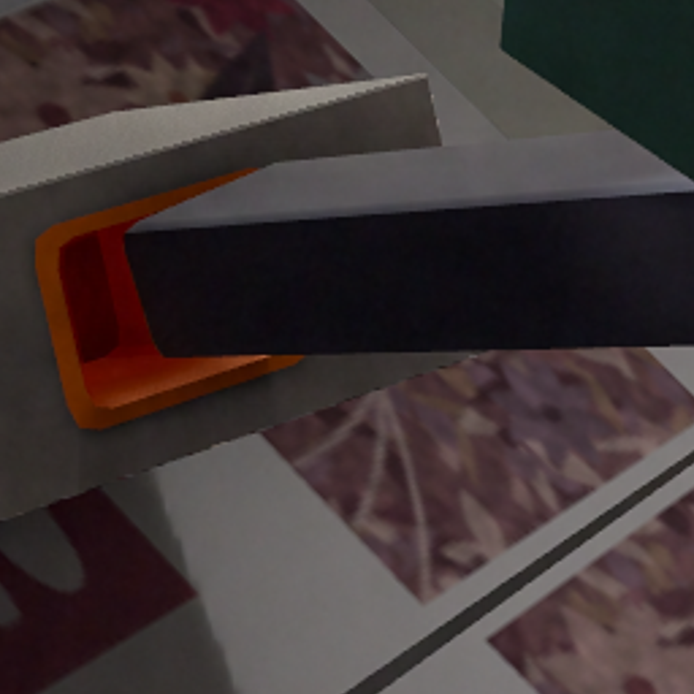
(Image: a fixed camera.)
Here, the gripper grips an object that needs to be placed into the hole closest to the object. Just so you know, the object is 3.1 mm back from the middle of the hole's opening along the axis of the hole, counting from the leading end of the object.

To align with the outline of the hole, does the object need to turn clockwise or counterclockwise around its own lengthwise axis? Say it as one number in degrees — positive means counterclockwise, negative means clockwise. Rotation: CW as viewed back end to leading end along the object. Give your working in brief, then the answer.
Across its leading end, its midline runs from [199, 192] to [240, 325]
Matched to the hole, that would run from [204, 190] to [235, 327]
So it's rolled about 5° counterclockwise
So: -5
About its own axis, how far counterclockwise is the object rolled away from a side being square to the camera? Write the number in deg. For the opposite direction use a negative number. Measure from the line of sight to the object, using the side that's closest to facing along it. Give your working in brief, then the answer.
Across its leading end, its midline runs from [199, 192] to [240, 325]
Square to the camera, that would run from [215, 188] to [224, 330]
So it's rolled about 17° counterclockwise
So: 17
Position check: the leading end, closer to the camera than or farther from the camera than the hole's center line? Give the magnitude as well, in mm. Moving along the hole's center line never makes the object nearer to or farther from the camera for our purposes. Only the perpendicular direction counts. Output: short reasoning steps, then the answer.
Leading end at [220, 259], hole at [177, 296]
Gap along the axis ≈ 3.1 mm
Pushed straight in, it lands at [195, 260]
Its miss has a component of 20.2 px farther from the camera
Scale that way ≈ 11.61 px/mm
Offset = 20.2 / 11.61 = 1.7 mm
So: farther, 1.7 mm
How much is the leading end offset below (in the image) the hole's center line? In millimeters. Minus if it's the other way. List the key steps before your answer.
Leading end at [220, 259], hole at [177, 296]
Gap along the axis ≈ 3.1 mm
Pushed straight in, it lands at [195, 260]
Its miss has a component of 34.5 px up in the image
Scale that way ≈ 14.07 px/mm
Offset = 34.5 / 14.07 = 2.5 mm
So: -2.5
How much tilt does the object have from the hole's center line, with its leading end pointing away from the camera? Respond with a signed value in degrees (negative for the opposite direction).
-1
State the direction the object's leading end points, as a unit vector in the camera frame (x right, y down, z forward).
[-0.60, 0.06, 0.80]
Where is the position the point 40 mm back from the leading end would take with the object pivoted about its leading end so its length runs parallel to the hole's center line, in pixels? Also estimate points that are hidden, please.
[593, 237]
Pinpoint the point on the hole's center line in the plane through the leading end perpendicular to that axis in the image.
[201, 295]
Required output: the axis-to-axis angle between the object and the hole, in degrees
1°
